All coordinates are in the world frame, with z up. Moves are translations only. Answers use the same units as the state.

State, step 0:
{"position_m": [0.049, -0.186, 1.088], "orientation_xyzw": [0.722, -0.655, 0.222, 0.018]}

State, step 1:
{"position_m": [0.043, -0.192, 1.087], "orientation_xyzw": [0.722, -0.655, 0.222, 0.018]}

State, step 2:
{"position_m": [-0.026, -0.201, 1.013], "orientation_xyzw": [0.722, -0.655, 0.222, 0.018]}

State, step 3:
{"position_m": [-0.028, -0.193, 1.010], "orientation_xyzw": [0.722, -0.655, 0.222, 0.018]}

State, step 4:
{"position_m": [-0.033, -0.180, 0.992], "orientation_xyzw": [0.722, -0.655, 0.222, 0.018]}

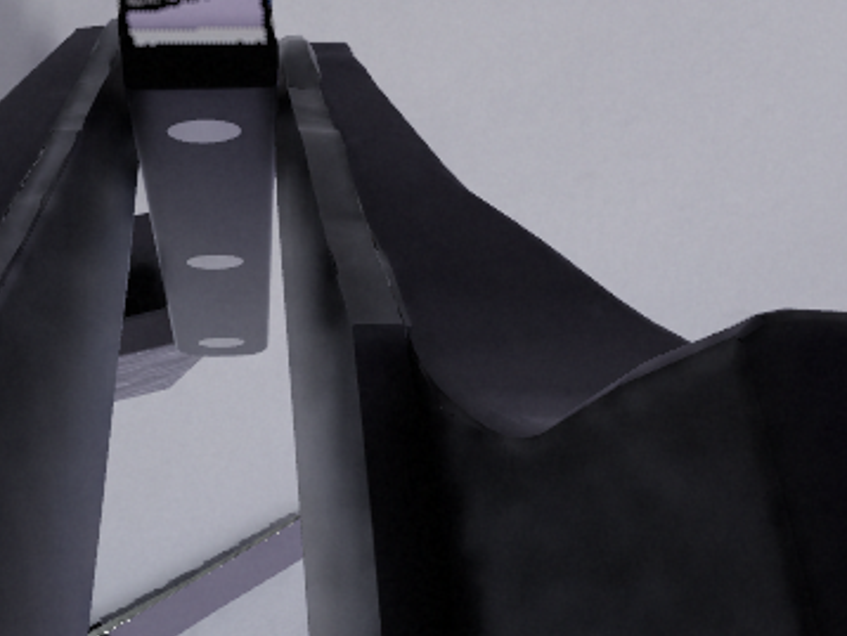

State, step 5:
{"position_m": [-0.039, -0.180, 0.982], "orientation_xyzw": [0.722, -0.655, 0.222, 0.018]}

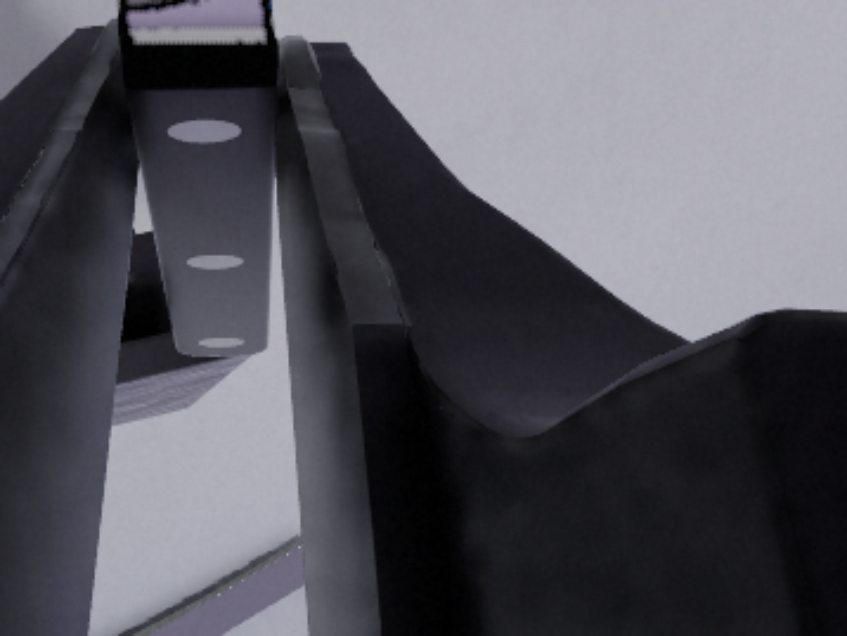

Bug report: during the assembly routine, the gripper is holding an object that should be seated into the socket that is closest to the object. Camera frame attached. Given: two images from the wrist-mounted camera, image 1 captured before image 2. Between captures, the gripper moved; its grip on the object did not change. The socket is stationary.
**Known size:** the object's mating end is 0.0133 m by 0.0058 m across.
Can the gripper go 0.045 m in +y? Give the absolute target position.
[-0.039, -0.135, 0.982]
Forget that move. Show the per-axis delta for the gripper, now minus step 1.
[-0.082, 0.012, -0.105]
